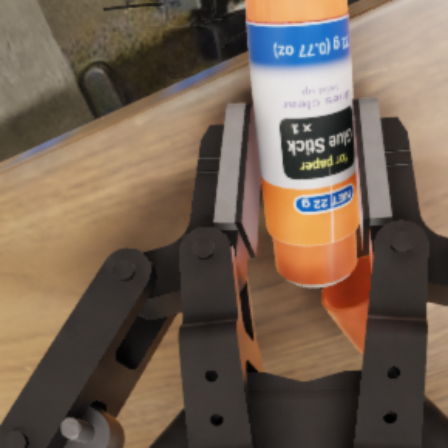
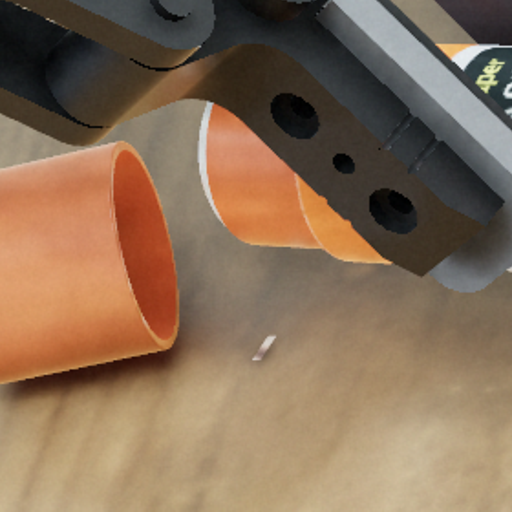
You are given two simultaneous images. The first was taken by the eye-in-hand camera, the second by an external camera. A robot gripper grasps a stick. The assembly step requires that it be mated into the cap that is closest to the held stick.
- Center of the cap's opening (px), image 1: [356, 281]
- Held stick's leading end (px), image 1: [317, 268]
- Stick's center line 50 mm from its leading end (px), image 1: [304, 117]
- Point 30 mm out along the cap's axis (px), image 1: [310, 213]
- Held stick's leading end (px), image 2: [245, 147]
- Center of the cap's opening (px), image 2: [145, 244]
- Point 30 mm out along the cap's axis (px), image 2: [370, 195]
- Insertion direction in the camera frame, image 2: [-0.93, 0.21, 0.29]
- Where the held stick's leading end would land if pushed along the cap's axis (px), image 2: [132, 172]
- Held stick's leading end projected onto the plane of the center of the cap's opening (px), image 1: [341, 301]
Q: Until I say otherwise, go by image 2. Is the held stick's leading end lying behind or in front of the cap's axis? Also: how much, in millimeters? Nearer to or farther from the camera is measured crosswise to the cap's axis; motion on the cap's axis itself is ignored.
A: Behind, 2 mm
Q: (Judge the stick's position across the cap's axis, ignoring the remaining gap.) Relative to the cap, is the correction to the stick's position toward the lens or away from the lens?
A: Toward the lens
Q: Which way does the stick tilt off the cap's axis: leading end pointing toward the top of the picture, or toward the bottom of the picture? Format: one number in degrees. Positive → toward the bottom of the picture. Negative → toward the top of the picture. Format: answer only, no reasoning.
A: -13
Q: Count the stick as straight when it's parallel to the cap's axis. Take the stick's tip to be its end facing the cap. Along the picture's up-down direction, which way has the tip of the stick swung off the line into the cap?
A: Upward
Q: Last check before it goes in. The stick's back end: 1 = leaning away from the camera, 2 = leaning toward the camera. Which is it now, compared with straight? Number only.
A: 2
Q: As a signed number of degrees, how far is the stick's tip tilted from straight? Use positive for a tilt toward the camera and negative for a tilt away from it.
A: -23°
